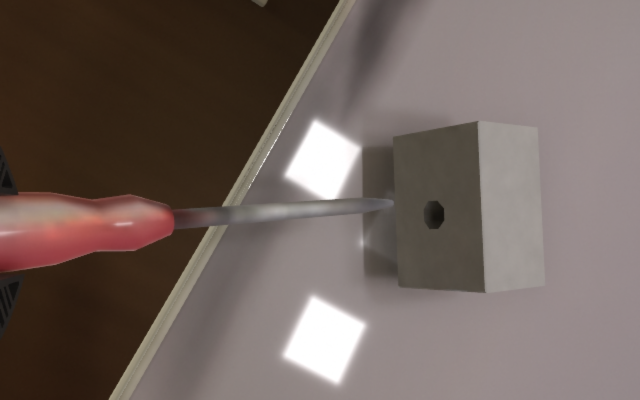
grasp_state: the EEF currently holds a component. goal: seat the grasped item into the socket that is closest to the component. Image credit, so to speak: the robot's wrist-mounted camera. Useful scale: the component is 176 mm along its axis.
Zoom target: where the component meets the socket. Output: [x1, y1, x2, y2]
[330, 140, 500, 310]
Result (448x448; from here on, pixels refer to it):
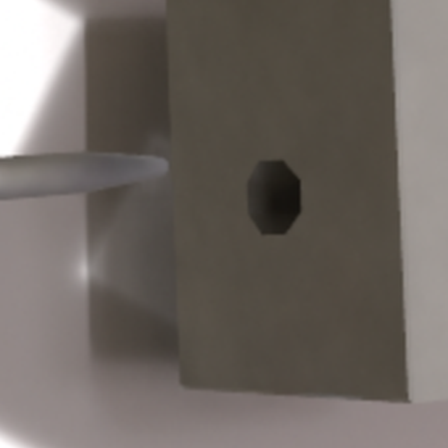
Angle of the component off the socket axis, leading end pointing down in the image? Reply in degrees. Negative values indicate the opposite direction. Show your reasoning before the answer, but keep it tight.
Leading end at x=163, y=166
20 mm back along its center line: x=63, y=173
If it were straight, that would be at x=61, y=166
The difference has a component of 7.8 px down in the image
At about 7.05 px/mm, that's 7.8 / 7.05 = 1.1 mm
Its tail end leans asin(1.1 / 20) = 3° that way, so its leading end points up in the image
=> -3
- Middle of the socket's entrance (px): x=272, y=197
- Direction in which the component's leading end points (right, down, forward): [0.77, -0.05, 0.63]
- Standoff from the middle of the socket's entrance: 25.0 mm
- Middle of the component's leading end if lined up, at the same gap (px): x=157, y=199
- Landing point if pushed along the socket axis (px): x=278, y=166
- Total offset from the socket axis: 5.1 mm
